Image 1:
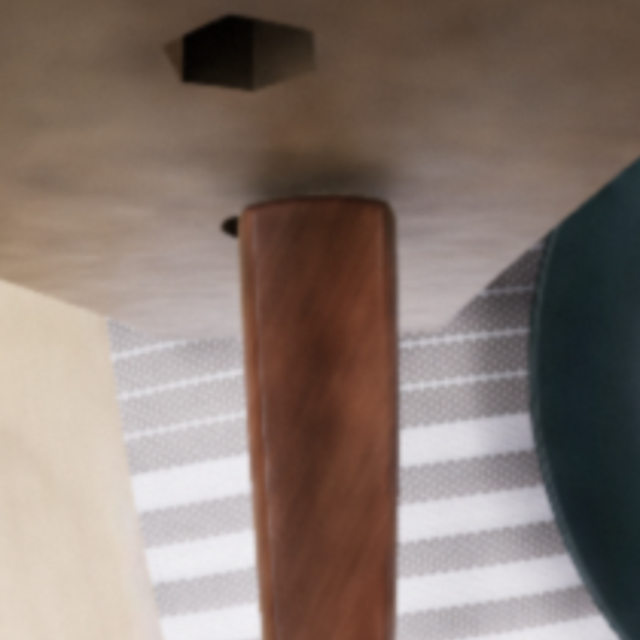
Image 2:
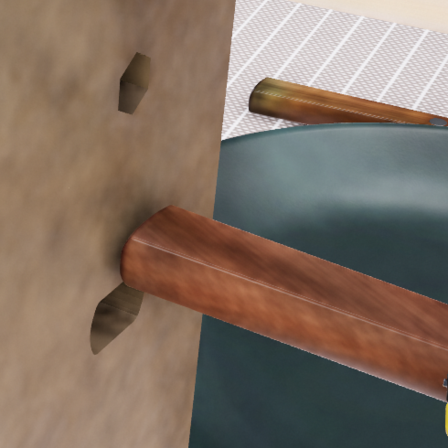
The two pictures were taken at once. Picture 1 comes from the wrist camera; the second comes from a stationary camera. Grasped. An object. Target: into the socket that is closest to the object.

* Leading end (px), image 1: [316, 197]
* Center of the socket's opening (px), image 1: [292, 225]
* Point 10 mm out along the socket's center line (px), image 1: [294, 301]
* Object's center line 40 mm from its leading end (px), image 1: [327, 569]
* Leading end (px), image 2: [136, 240]
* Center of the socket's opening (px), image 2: [117, 311]
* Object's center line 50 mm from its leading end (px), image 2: [426, 343]
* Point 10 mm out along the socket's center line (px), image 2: [170, 331]
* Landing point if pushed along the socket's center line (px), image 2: [133, 239]
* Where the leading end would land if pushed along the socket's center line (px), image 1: [316, 192]
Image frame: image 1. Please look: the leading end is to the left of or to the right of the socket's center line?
Right
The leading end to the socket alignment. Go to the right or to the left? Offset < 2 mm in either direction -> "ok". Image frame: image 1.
Left
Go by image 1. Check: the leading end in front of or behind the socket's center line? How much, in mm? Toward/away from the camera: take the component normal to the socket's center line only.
In front, 12.4 mm
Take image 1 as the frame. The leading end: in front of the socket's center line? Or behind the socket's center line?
In front
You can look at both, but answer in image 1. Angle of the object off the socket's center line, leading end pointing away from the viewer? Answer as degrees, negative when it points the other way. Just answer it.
0
